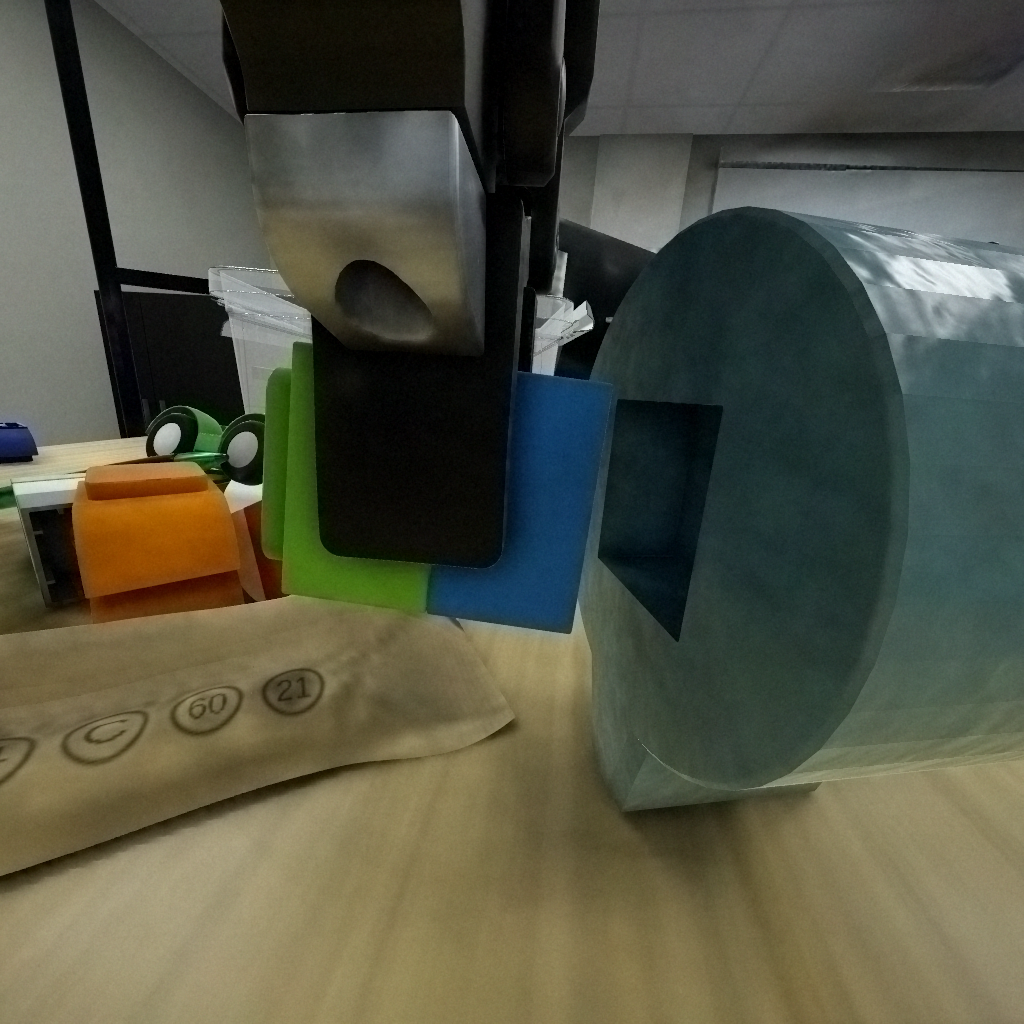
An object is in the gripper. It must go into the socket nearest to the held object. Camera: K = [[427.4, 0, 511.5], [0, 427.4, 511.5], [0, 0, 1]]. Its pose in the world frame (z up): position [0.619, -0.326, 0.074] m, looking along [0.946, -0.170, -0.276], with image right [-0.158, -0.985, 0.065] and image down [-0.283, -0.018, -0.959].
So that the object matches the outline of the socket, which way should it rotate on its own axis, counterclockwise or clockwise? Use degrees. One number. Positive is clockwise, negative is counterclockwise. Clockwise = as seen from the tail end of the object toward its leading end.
+6
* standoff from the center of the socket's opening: 12 mm
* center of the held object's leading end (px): (577, 498)
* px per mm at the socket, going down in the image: 6.0

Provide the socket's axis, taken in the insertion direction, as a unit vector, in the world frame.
[0.00, -1.00, 0.00]
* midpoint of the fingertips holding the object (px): (453, 513)

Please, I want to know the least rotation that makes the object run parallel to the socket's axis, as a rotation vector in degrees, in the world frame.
[-4, 0, 12]

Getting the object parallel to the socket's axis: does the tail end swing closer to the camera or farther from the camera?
closer

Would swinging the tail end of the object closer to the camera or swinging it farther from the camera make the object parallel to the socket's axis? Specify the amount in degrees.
closer, 11 degrees

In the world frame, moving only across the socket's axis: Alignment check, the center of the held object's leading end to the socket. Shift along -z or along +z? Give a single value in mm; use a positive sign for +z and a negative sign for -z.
0
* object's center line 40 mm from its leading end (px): (330, 464)
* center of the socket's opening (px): (643, 502)

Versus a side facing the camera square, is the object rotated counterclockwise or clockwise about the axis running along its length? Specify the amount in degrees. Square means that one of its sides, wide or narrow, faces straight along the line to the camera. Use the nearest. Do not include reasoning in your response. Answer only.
clockwise, 7 degrees
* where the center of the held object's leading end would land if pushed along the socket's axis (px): (644, 500)
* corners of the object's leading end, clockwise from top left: (581, 405), (614, 383), (571, 636), (555, 565)

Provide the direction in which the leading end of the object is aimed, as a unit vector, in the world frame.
[-0.21, -0.98, -0.06]

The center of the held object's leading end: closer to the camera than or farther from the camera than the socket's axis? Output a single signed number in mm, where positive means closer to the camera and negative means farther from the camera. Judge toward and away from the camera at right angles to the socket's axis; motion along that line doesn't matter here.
+1

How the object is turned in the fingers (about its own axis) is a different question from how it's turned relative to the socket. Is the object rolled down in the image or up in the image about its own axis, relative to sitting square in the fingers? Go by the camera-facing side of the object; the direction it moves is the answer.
up
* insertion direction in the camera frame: [0.99, 0.02, 0.17]

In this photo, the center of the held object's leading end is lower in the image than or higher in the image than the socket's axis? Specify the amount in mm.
0 mm

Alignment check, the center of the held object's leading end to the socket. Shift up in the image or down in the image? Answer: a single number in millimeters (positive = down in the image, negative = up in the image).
0
